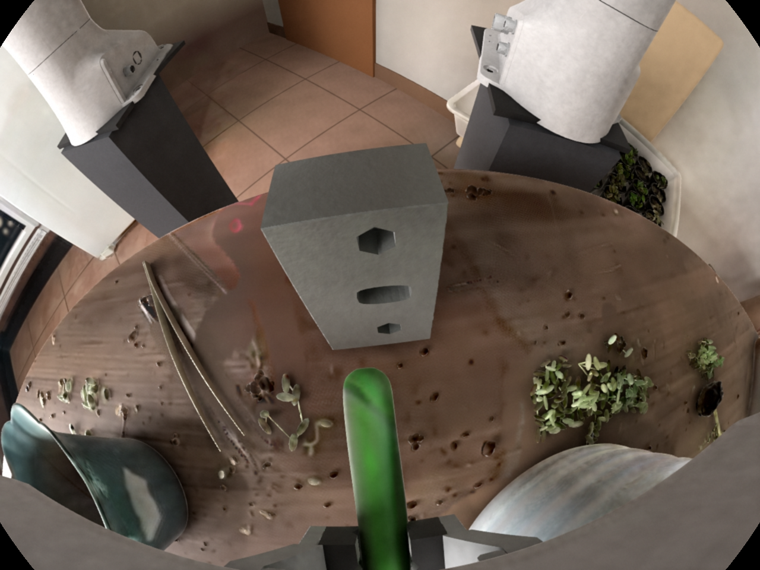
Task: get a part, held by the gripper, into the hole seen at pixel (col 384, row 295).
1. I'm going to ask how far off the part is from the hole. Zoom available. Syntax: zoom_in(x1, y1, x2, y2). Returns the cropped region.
zoom_in(120, 210, 480, 570)
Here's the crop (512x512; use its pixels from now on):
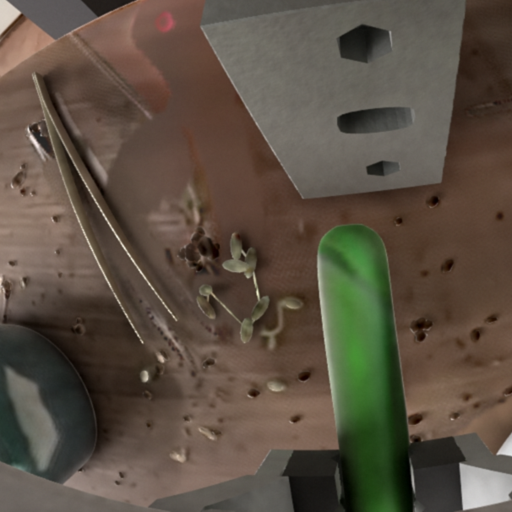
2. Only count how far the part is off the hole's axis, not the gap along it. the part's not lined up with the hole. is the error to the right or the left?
to the left
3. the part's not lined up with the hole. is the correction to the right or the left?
to the right
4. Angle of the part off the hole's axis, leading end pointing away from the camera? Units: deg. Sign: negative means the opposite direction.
+1
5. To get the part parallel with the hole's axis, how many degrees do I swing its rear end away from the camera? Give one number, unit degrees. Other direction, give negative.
+1
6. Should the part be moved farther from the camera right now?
Yes
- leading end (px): (349, 226)
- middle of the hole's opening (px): (376, 120)
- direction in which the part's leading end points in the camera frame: [-0.10, -0.84, 0.54]
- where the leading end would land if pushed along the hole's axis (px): (340, 110)
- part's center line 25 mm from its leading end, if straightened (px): (358, 337)
